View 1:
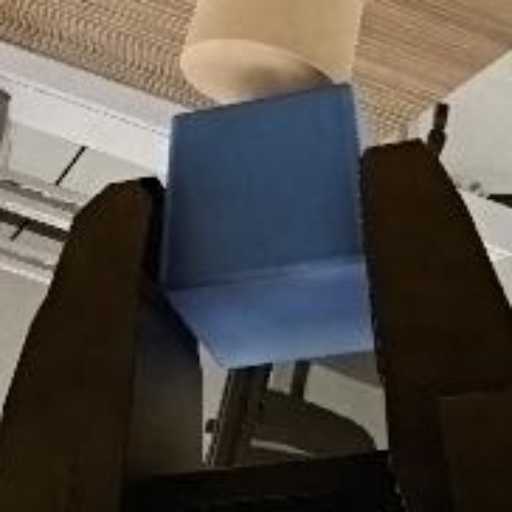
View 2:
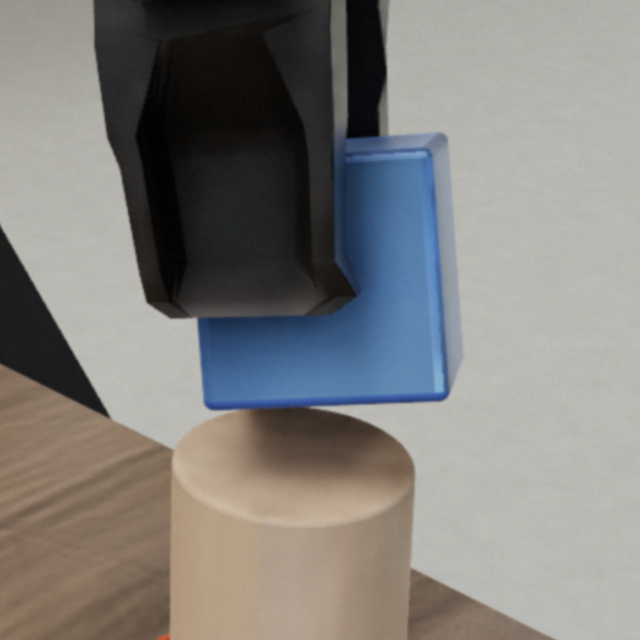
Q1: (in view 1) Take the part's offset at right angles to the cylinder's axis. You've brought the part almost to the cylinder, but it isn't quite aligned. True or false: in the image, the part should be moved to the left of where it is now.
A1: True
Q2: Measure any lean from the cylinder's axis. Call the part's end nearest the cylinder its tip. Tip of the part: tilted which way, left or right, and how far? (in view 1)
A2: 13° to the left
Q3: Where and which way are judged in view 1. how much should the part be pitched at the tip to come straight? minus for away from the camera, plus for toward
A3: +15°
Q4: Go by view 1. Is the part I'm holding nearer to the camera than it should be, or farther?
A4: It's farther than it should be.
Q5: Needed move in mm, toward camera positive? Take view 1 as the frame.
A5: 2.6 mm
